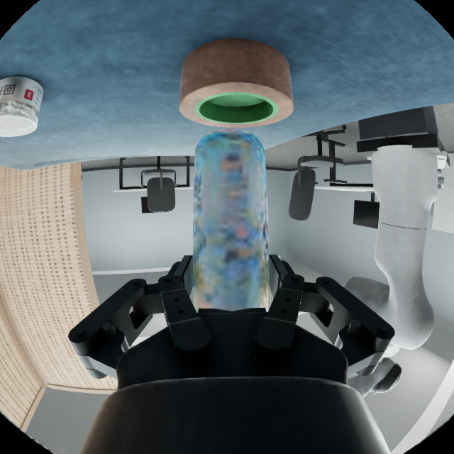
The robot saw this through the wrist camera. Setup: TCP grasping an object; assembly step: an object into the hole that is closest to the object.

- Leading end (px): (229, 144)
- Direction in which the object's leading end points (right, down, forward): [-0.01, -1.00, 0.09]
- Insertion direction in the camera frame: [0.00, -0.99, -0.17]
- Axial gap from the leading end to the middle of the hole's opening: 30.0 mm
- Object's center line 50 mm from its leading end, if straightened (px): (229, 205)
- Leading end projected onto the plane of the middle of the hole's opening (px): (229, 111)

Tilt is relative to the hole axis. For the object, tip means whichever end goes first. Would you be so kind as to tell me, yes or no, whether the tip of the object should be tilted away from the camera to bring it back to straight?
No

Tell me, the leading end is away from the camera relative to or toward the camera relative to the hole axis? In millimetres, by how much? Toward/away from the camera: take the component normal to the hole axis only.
Unclear from this view: somewhere between 4.0 mm toward and 6.0 mm away. A closer look or another angle would help.

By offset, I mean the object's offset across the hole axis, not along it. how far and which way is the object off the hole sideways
5.7 mm left

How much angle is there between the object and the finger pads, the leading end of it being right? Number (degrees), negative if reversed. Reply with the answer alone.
0

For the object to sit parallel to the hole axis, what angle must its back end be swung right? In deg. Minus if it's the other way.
-1
